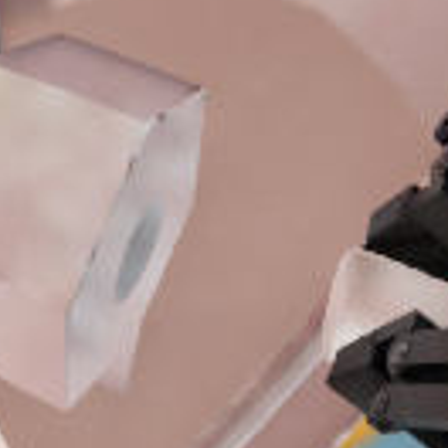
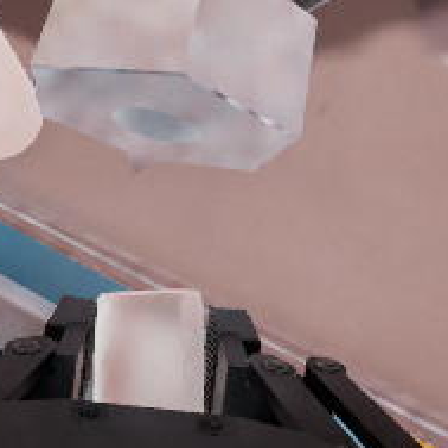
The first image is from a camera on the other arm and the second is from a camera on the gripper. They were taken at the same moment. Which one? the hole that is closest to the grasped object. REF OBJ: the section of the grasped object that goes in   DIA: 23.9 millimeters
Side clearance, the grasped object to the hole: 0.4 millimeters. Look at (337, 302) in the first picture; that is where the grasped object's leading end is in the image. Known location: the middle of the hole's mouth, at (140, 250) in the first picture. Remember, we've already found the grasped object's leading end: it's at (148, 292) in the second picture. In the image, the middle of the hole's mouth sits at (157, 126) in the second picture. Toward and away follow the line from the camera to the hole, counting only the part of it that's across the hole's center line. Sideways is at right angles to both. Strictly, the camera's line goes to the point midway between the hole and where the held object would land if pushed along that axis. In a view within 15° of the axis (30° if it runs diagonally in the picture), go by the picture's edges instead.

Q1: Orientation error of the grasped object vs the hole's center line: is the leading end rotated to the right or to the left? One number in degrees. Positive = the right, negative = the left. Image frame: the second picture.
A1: -14
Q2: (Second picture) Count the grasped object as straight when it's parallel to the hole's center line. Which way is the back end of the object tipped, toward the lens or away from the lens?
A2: Away from the lens
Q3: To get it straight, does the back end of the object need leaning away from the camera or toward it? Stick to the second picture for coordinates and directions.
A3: Toward the camera
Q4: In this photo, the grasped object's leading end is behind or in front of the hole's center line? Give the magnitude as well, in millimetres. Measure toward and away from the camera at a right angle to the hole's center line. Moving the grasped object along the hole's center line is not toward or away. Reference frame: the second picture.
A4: in front, 6.2 mm
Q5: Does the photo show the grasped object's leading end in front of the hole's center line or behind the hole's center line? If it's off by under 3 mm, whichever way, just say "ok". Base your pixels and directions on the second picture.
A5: in front
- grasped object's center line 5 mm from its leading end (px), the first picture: (360, 311)
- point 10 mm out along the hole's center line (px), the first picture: (184, 272)
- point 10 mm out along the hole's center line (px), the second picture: (148, 162)
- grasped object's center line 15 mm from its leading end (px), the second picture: (149, 366)
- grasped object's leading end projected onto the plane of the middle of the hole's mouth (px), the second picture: (186, 125)
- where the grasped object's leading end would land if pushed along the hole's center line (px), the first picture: (155, 207)
